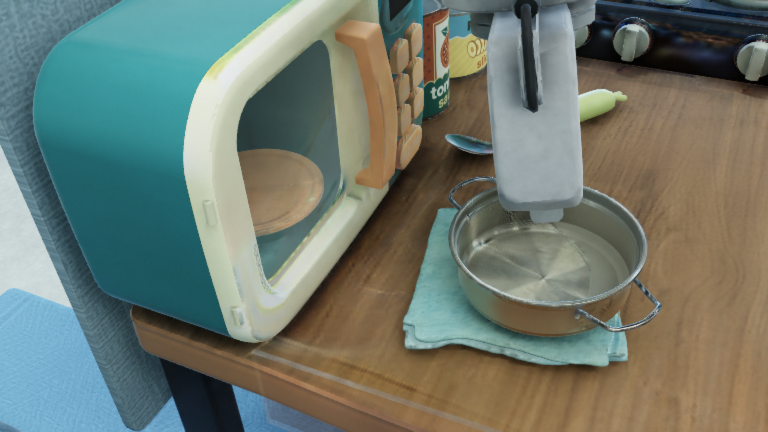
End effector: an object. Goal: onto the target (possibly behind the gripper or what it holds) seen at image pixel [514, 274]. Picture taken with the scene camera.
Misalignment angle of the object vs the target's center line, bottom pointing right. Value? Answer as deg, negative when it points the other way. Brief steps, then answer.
Bottom at [542, 279]
30 mm back along its center line: [546, 236]
If it were straight, that would be at [547, 236]
The difference has a component of 1.4 px left
At about 2.0 px/mm, that's 1.4 / 2.0 = 0.7 mm
Its top leans asin(0.7 / 30) = 1° that way, so its bottom points right
Final answer: 1

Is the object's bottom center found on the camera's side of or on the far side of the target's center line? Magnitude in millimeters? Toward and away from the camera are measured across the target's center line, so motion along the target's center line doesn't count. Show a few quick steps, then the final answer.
Bottom at [542, 279], target at [514, 274]
Gap along the axis ≈ 5.4 mm
Pushed straight on, it lands at [541, 286]
Its miss has a component of 8.3 px towards the camera
Scale that way ≈ 1.26 px/mm
Offset = 8.3 / 1.26 = 6.6 mm
Final answer: 6.6 mm to the camera's side
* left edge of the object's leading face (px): [463, 271]
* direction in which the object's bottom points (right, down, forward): [0.07, 0.78, 0.62]
